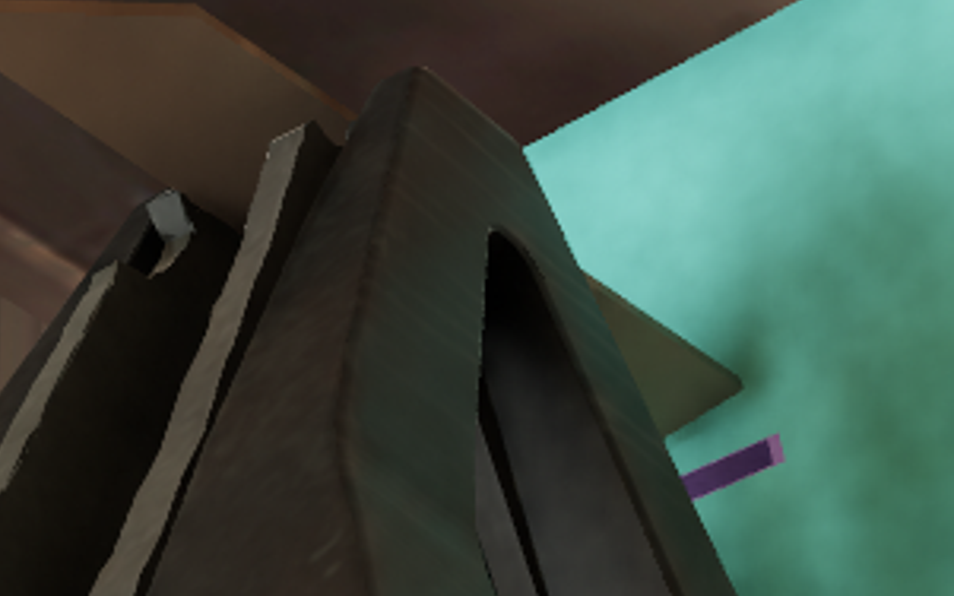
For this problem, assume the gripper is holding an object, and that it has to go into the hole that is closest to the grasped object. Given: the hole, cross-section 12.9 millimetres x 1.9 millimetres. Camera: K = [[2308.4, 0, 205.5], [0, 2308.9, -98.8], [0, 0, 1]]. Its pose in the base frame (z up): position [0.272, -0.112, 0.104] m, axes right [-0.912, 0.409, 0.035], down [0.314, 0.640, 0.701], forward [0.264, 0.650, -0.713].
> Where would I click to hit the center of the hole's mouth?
(685, 489)
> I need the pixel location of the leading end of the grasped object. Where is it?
(668, 428)
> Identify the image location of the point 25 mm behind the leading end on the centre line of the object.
(439, 279)
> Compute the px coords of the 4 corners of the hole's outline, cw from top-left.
(601, 512), (767, 439), (773, 464), (605, 537)
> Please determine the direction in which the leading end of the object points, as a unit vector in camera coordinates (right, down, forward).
[0.66, 0.49, 0.57]
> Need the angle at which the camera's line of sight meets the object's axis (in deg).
39 degrees
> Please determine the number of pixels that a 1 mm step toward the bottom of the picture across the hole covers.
15.4
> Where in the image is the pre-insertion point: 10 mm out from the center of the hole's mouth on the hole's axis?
(599, 427)
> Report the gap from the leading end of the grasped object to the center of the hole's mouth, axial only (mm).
1.6 mm
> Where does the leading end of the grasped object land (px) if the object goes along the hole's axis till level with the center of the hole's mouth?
(680, 438)
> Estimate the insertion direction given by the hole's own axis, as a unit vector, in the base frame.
[-0.29, 0.96, 0.00]
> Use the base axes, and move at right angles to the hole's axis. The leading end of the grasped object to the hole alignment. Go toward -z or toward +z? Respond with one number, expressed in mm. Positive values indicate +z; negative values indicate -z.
3.6
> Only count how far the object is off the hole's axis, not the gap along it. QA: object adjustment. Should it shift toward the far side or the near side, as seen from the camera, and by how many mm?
Near side, 2.6 mm
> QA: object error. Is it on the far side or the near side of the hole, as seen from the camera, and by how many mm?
Far side, 2.6 mm
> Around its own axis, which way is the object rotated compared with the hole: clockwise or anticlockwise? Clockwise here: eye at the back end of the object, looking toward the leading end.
anticlockwise
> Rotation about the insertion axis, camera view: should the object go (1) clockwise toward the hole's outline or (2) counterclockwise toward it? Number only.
1
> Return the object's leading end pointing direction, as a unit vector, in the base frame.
[-0.30, 0.95, -0.04]
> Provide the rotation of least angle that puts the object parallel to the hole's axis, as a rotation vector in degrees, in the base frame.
[2, 1, -1]
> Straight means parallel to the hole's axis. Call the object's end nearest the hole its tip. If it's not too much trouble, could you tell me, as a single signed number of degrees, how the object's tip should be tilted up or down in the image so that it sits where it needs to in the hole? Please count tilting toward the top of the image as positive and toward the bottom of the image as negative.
-2°
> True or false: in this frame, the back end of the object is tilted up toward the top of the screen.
False
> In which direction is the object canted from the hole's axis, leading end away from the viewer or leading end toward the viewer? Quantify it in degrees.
away, 1 degree
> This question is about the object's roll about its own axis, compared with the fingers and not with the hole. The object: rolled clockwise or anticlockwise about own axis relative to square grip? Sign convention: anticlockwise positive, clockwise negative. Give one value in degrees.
9
